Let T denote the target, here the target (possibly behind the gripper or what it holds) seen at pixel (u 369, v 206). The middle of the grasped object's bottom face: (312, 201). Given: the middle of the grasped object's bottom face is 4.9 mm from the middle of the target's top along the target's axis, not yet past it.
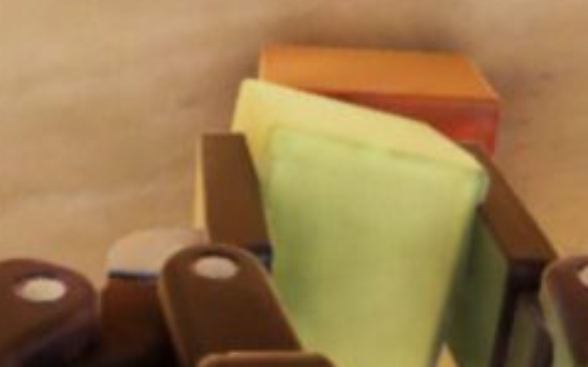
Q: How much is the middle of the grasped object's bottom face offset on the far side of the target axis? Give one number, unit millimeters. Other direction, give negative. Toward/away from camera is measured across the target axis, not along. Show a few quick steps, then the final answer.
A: Leading end at (312, 201), target at (369, 206)
Gap along the axis ≈ 4.9 mm
Pushed straight on, it lands at (309, 190)
Its miss has a component of 29.7 px nearer to the camera
Scale that way ≈ 5.86 px/mm
Offset = 29.7 / 5.86 = 5.1 mm
Answer: -5.1
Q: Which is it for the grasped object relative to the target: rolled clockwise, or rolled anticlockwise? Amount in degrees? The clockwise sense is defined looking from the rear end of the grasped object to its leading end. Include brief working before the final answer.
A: Across its leading end, its midline runs from (219, 182) to (405, 221)
Matched to the target, that would run from (217, 195) to (408, 207)
So it's rolled about 9° clockwise
Answer: Clockwise, 9 degrees
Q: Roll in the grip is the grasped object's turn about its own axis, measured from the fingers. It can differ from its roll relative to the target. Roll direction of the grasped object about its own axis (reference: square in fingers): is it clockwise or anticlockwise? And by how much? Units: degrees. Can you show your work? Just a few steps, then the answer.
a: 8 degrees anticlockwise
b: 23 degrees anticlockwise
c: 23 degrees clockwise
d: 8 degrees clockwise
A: Across its leading end, its midline runs from (219, 182) to (405, 221)
Square in the fingers, that would run from (217, 195) to (408, 208)
So it's rolled about 8° clockwise
Answer: d
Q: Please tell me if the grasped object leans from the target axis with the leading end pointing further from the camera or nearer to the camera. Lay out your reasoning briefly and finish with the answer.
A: Leading end at (312, 201)
20 mm back along its center line: (321, 243)
If it were straight, that would be at (322, 255)
The difference has a component of 12.2 px nearer to the camera
At about 6.66 px/mm, that's 12.2 / 6.66 = 1.8 mm
Its rear end leans asin(1.8 / 20) = 5° that way, so its leading end points further from the camera
Answer: Further
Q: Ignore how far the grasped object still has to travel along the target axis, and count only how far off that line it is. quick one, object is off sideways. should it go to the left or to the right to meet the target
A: to the right
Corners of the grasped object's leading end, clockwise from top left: (242, 76), (433, 116), (378, 322), (196, 283)
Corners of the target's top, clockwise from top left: (259, 87), (505, 100), (472, 318), (244, 304)
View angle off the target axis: 23 degrees
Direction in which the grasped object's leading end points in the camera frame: [0.08, -0.25, 0.97]
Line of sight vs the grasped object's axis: 17 degrees
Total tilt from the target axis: 5 degrees
